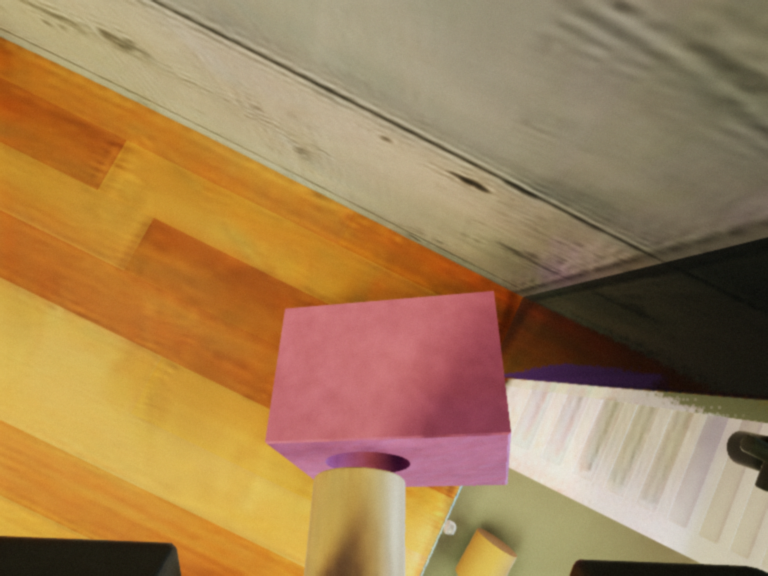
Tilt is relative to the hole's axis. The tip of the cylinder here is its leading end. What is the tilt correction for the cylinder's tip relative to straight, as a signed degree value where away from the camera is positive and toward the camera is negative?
-3°
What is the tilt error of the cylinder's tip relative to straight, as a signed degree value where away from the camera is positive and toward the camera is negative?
+3°
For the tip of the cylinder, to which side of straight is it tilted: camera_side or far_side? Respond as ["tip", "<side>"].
["tip", "far_side"]
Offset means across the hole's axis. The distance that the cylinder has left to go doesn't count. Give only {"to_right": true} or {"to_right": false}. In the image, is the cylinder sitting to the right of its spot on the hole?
{"to_right": false}
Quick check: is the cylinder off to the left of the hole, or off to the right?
It's off to the left.
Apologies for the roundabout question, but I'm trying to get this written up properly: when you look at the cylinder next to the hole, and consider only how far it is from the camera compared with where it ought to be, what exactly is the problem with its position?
It's too close to the camera
